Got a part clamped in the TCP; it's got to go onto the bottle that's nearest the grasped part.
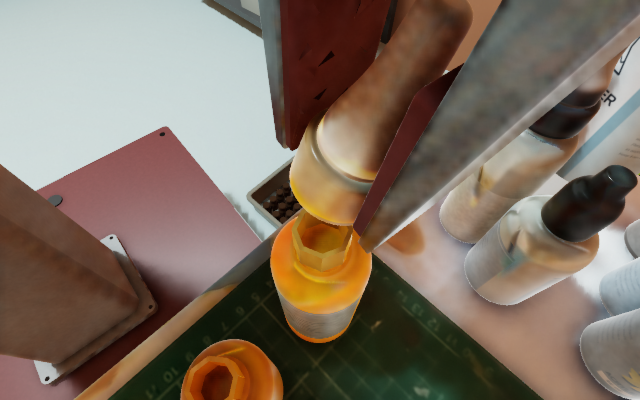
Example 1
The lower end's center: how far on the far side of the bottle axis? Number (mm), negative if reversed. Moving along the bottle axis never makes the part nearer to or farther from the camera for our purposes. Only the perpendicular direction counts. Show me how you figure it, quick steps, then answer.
Lower end at (336, 182), bottle at (322, 229)
Gap along the axis ≈ 21.4 mm
Pushed straight on, it lands at (332, 224)
Its miss has a component of 5.6 px away from the camera
Scale that way ≈ 3.07 px/mm
Offset = 5.6 / 3.07 = 1.8 mm
=> +1.8
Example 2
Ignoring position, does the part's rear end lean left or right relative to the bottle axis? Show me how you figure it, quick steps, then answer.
Lower end at (336, 182)
30 mm back along its center line: (394, 86)
If it were straight, that would be at (346, 76)
The difference has a component of 49.4 px right
At about 6.18 px/mm, that's 49.4 / 6.18 = 8.0 mm
Its rear end leans asin(8.0 / 30) = 15° that way, so its lower end points left
=> Right
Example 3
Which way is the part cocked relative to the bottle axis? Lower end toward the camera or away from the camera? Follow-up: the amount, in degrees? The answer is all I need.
1° away
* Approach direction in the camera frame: [-0.01, 0.53, 0.85]
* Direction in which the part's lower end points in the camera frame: [-0.28, 0.48, 0.84]
